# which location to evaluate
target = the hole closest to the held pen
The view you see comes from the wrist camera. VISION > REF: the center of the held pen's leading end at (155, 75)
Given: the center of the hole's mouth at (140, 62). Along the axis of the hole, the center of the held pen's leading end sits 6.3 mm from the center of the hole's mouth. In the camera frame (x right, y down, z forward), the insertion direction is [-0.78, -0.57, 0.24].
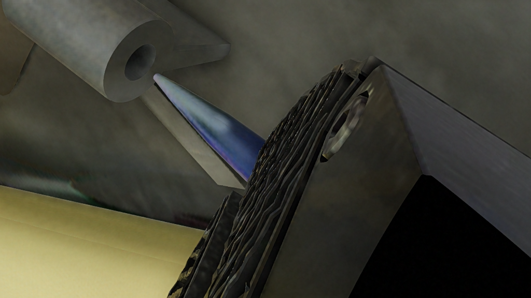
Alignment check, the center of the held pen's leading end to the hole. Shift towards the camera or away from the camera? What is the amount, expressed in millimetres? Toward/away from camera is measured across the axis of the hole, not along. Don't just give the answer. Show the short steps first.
Leading end at (155, 75), hole at (140, 62)
Gap along the axis ≈ 6.3 mm
Pushed straight in, it lands at (132, 58)
Its miss has a component of 9.0 px towards the camera
Scale that way ≈ 2.69 px/mm
Offset = 9.0 / 2.69 = 3.3 mm
So: away, 3.3 mm
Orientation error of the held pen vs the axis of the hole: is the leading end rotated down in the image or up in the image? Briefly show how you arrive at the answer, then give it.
Leading end at (155, 75)
20 mm back along its center line: (229, 138)
If it were straight, that would be at (232, 132)
The difference has a component of 6.4 px down in the image
At about 5.29 px/mm, that's 6.4 / 5.29 = 1.2 mm
Its rear end leans asin(1.2 / 20) = 3° that way, so its leading end points up in the image
So: up
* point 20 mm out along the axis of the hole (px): (213, 116)
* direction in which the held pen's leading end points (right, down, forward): [-0.75, -0.62, 0.22]
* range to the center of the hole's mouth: 10.5 cm
